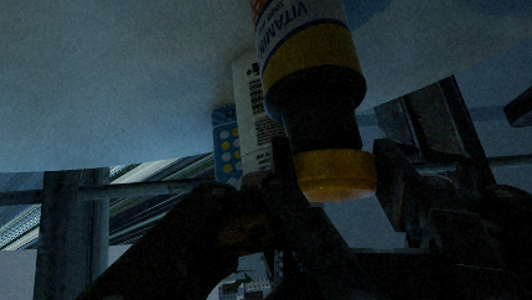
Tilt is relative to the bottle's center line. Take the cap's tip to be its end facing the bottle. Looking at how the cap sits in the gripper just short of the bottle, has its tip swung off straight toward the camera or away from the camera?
Its tip has swung 6° toward the camera.

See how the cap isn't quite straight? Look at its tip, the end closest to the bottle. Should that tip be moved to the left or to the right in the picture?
Left
